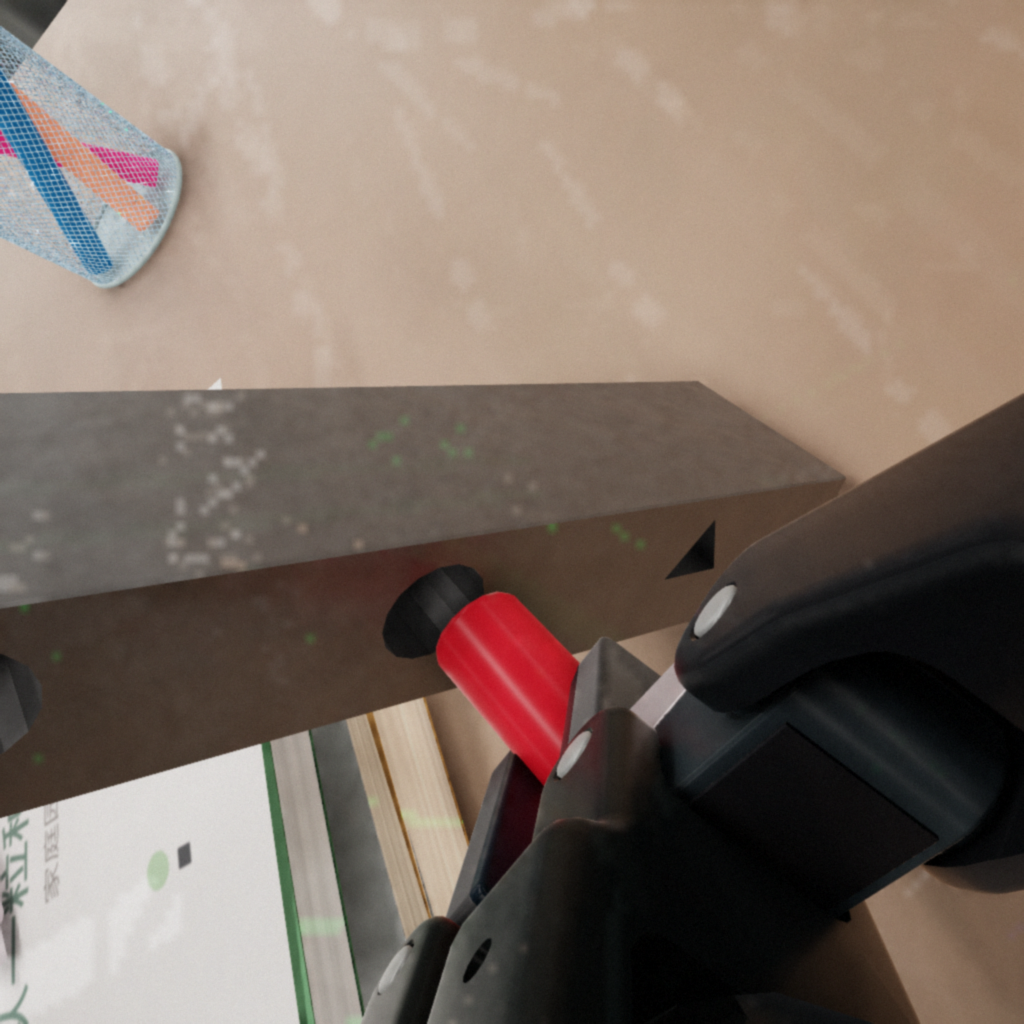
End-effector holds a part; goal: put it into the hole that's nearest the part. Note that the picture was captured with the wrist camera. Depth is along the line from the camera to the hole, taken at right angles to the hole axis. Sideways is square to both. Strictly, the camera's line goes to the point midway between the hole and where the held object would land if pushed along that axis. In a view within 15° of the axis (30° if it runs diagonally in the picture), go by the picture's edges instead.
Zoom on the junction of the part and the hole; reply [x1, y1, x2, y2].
[310, 430, 640, 760]
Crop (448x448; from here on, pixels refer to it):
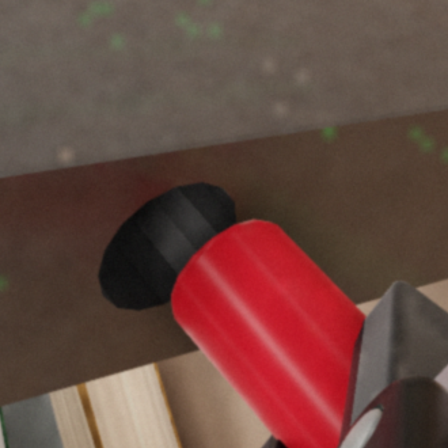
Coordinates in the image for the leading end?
(221, 266)
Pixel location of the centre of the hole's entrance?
(169, 248)
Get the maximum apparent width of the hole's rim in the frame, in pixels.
162
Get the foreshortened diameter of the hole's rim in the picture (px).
95
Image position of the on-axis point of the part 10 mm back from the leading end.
(278, 329)
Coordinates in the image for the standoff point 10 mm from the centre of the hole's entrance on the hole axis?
(219, 308)
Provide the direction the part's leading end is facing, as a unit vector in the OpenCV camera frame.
[-0.62, -0.59, 0.53]
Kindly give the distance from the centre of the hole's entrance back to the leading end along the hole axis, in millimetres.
3.6
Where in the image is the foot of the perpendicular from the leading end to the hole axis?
(186, 268)
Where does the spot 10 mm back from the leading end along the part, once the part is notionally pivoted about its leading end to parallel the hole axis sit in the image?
(273, 327)
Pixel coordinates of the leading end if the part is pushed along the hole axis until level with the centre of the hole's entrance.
(204, 246)
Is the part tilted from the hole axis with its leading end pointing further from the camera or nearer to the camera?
Nearer
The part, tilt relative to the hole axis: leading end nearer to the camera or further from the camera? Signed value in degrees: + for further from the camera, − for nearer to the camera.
-6
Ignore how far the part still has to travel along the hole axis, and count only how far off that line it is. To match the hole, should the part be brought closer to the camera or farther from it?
Closer
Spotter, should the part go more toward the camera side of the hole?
Yes
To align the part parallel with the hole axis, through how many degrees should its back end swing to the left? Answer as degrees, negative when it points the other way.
1
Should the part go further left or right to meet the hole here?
left
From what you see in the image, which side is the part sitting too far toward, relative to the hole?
The right
